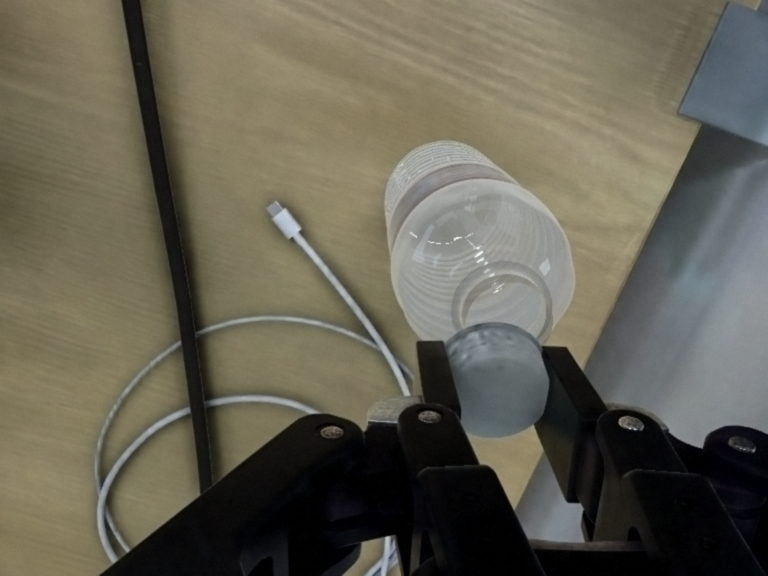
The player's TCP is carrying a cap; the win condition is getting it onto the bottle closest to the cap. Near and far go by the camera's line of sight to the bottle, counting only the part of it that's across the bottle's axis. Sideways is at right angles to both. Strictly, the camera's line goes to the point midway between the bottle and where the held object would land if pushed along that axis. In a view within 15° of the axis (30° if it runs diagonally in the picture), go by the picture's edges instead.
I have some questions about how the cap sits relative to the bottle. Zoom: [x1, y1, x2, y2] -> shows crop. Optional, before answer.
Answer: [340, 200, 620, 480]
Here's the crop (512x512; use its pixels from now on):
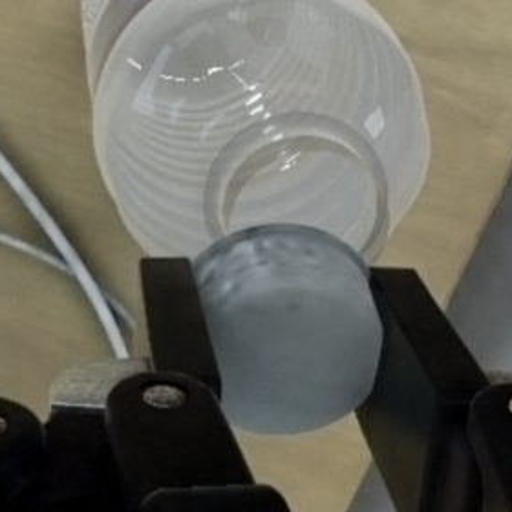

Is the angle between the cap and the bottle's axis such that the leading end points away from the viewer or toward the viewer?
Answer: Toward

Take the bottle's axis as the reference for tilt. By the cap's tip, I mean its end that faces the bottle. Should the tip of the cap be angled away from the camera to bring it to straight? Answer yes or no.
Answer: yes

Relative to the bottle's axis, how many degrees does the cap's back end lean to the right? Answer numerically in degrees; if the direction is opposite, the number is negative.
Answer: -4.8

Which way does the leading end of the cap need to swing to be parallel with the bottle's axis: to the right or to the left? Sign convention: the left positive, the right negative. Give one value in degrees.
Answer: +4.8

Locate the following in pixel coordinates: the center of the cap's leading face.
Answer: [273, 309]

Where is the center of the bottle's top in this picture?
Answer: [299, 209]

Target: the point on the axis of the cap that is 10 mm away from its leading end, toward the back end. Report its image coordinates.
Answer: [284, 353]

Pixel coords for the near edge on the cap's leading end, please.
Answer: [234, 231]

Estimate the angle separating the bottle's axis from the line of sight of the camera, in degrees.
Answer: 24.1

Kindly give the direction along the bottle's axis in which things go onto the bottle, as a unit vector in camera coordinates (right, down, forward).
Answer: [-0.02, -0.32, 0.95]

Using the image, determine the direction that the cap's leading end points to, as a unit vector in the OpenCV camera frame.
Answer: [-0.01, -0.49, 0.87]

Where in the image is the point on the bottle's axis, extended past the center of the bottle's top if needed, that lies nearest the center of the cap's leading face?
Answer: [339, 284]

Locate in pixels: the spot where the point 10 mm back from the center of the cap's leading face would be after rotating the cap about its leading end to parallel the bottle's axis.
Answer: [286, 342]

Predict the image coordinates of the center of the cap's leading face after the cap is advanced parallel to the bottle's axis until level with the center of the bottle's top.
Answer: [242, 231]

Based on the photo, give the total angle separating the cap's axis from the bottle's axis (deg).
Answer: 10.2
